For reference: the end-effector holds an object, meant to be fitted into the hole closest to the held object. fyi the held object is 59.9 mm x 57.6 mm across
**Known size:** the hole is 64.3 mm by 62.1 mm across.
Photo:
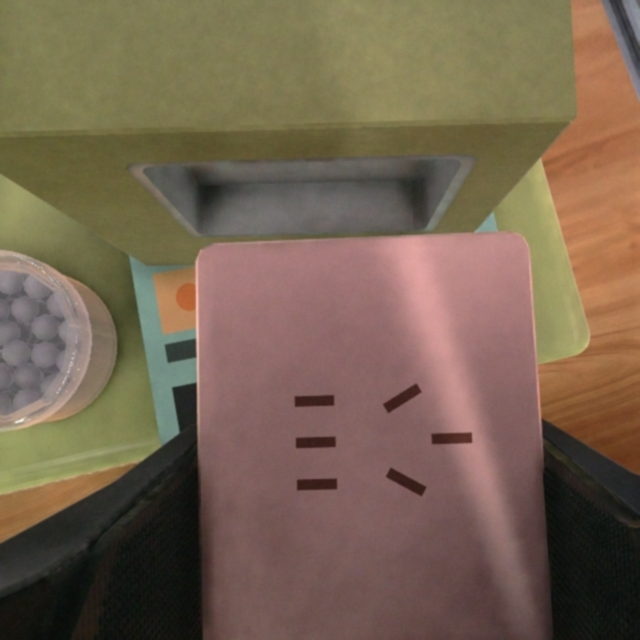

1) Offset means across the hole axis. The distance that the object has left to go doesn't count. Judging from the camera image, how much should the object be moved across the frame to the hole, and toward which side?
11 mm toward the left
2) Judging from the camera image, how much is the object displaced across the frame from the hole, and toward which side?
11 mm toward the right
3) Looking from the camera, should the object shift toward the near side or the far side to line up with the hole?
Far side
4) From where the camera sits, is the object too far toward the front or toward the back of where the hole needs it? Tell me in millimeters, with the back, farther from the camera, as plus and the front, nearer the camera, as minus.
-15 mm
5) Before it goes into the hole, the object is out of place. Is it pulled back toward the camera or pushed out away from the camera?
Pulled back
